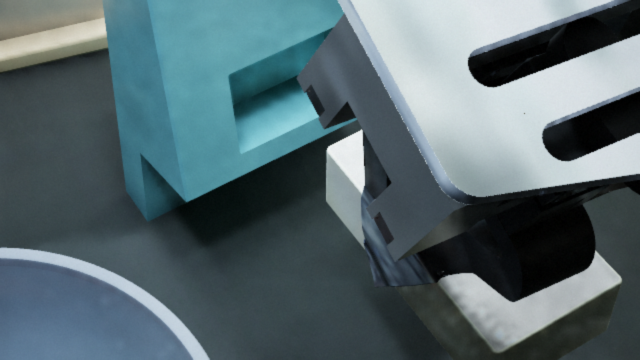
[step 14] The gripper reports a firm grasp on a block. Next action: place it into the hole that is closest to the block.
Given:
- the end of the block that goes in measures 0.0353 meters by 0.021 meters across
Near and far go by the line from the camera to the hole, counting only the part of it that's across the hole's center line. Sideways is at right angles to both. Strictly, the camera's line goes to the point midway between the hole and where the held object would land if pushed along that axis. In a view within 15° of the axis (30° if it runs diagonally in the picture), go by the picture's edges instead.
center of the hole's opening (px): x=299, y=85
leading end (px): x=381, y=144
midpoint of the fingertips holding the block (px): x=444, y=225
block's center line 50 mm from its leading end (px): x=503, y=283
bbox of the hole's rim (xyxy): [227, 15, 365, 154]
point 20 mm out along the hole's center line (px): x=342, y=121
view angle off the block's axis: 59.6 degrees
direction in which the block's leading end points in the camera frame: [-0.54, -0.66, 0.51]
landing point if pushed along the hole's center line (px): x=308, y=81
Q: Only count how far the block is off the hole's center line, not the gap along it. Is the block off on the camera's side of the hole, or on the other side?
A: the other side
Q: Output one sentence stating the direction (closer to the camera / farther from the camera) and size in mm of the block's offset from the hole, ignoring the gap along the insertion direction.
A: The block is 1.6 mm farther from the camera.
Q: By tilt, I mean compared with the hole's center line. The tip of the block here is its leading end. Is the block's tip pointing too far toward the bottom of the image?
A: No
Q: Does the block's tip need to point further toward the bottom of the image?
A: Yes
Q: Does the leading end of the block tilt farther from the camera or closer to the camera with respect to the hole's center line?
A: closer
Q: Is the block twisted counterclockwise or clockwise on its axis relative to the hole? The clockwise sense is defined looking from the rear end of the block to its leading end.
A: counterclockwise
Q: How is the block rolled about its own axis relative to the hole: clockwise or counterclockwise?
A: counterclockwise
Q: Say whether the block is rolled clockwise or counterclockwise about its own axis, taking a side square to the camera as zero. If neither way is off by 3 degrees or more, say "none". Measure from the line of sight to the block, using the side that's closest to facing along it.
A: clockwise
